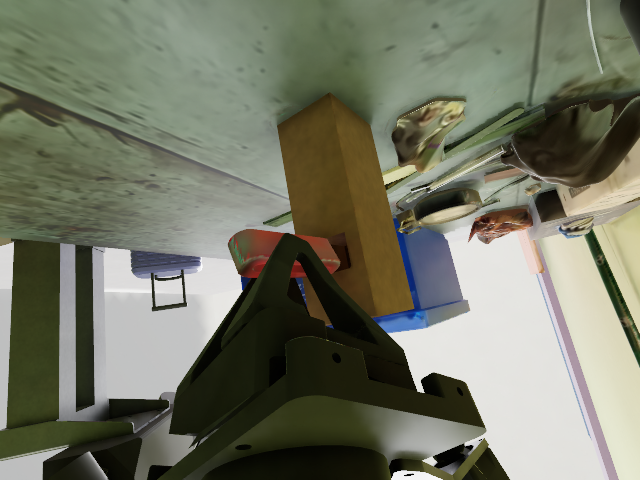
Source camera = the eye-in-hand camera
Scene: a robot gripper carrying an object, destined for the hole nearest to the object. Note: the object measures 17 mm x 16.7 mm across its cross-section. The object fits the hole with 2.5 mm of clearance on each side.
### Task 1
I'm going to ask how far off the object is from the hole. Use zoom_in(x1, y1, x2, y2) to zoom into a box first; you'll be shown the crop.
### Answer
zoom_in(250, 200, 400, 350)
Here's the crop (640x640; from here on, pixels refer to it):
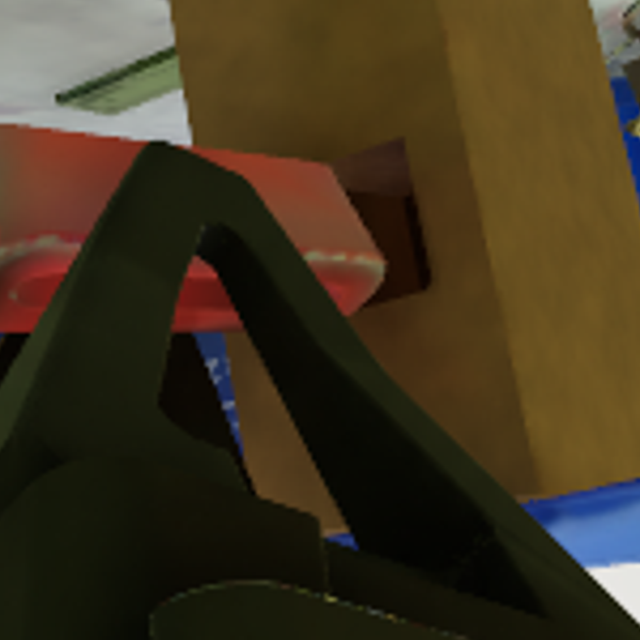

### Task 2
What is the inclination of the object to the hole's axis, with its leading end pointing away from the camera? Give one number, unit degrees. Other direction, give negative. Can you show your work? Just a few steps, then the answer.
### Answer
If it were straight, the object would be seen about 34° from end-on
It's seen about 42° from end-on
Its back end leans 42 - 34 = 8° away from the camera, so its leading end points towards the camera
=> -8

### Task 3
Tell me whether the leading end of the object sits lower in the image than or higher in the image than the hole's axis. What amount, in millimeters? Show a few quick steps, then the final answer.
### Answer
Leading end at (346, 251), hole at (352, 231)
Gap along the axis ≈ 1.5 mm
Pushed straight in, it lands at (352, 252)
Its miss has a component of 20.1 px down in the image
Scale that way ≈ 7.09 px/mm
Offset = 20.1 / 7.09 = 2.8 mm
=> lower, 2.8 mm

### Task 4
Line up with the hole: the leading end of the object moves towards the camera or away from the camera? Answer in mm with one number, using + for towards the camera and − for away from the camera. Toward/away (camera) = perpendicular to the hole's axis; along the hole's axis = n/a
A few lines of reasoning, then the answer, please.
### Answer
Leading end at (346, 251), hole at (352, 231)
Gap along the axis ≈ 1.5 mm
Pushed straight in, it lands at (352, 252)
Its miss has a component of 1.0 px towards the camera
Scale that way ≈ 5.92 px/mm
Offset = 1.0 / 5.92 = 0.2 mm
=> -0.2

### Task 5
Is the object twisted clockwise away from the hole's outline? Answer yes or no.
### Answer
No
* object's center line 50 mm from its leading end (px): (55, 233)
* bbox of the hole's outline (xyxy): [278, 136, 434, 324]
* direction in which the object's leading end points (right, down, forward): [0.70, 0.08, 0.71]
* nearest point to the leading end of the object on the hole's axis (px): (347, 231)
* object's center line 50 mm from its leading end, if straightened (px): (100, 231)
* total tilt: 9 degrees
